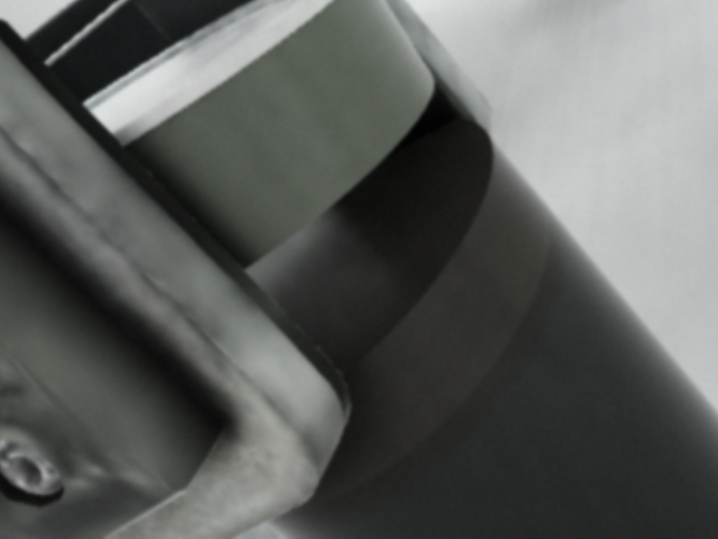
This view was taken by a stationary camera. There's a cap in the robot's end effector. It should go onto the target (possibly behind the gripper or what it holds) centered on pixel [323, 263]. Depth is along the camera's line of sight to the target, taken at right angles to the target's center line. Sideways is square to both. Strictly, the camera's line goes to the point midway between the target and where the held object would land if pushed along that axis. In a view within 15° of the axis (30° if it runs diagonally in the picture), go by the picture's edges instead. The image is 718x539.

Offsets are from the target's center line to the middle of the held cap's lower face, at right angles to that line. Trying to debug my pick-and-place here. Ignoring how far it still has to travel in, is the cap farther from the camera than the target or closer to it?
Closer
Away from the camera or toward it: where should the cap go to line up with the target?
Away from it
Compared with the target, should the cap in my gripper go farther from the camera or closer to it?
It should go farther from the camera.
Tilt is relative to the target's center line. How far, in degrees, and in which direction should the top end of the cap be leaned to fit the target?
8° to the left
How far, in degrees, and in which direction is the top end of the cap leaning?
8° to the right
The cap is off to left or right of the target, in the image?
Left
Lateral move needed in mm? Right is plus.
0.8 mm
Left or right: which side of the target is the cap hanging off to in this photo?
left
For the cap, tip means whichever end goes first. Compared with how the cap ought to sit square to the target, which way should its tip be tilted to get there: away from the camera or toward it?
Away from the camera
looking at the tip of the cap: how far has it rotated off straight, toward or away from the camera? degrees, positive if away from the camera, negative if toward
-3°
